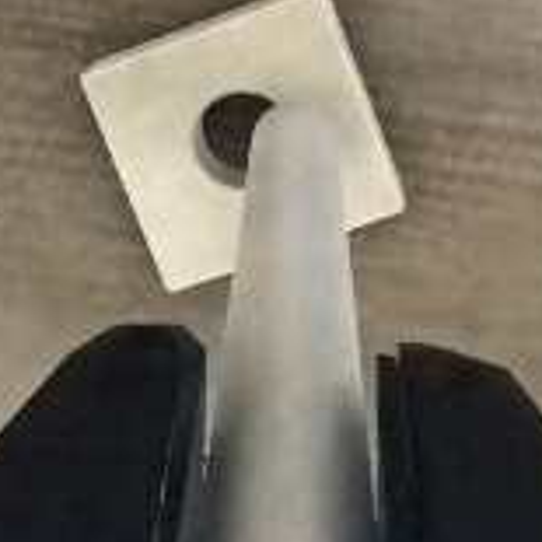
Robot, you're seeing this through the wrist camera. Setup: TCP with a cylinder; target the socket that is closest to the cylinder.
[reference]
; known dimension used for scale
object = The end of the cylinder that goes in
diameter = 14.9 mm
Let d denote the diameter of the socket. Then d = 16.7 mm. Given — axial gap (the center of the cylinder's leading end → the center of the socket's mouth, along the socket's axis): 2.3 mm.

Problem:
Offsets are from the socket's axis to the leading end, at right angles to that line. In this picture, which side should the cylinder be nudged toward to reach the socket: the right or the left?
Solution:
It should be nudged toward the left.

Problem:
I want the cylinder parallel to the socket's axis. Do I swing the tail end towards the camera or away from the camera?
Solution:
Away

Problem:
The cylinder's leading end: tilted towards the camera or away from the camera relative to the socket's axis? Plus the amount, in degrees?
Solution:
Away, 2°

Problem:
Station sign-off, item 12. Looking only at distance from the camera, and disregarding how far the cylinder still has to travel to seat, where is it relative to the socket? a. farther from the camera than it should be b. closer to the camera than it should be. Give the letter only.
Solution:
b

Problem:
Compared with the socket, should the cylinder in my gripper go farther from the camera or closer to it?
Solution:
It should go farther from the camera.

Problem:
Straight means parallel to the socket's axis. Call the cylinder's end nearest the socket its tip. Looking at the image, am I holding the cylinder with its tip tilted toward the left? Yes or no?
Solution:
Yes

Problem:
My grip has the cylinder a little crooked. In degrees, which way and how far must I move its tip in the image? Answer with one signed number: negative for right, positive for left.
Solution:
-4°

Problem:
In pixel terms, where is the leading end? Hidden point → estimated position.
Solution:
(294, 142)

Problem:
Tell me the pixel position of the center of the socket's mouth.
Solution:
(242, 140)

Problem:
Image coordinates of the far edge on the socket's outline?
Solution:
(228, 186)

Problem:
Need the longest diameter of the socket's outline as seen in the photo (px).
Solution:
98 px

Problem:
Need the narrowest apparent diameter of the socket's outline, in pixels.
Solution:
95 px

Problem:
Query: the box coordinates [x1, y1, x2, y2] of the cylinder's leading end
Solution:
[251, 100, 337, 183]

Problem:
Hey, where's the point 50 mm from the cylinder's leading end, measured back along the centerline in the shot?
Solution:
(297, 256)

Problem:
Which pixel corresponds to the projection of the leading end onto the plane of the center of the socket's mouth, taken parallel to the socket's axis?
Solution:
(295, 138)

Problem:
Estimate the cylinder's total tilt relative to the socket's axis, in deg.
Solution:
5°
